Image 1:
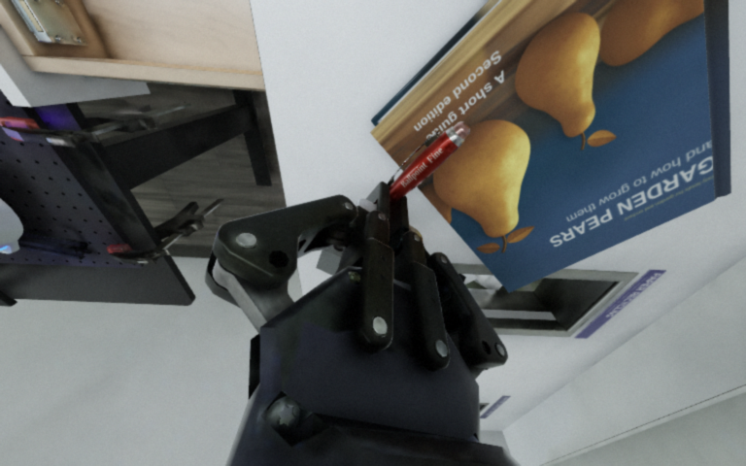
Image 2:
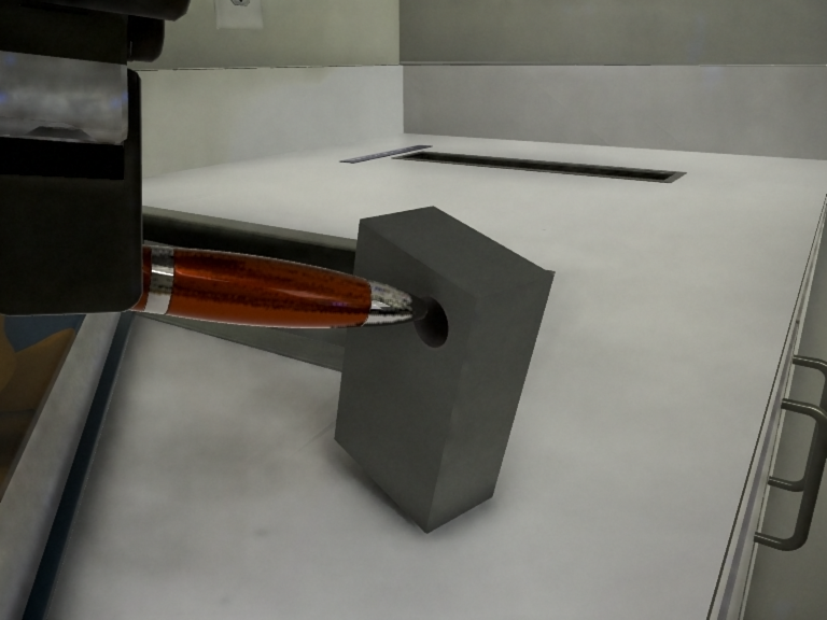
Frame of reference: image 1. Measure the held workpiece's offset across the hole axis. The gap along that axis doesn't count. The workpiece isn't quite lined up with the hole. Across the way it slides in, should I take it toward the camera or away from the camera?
away

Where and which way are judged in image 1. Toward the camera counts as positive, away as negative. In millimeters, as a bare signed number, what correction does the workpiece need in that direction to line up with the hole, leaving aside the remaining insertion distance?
-4.3

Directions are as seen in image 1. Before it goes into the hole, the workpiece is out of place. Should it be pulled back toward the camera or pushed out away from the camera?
Pushed out

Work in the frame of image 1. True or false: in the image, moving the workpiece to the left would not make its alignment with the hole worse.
False

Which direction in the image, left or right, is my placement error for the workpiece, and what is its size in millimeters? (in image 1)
Left, 1.1 mm

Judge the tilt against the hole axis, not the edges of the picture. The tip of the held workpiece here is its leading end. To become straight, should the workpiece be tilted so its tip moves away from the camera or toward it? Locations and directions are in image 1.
It should be tilted so its tip moves toward the camera.

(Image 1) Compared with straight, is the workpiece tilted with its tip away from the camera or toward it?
It's tilted with its tip away from the camera.

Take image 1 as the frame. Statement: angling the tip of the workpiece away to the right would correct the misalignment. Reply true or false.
true

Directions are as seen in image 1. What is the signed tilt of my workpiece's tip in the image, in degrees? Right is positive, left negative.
-16°
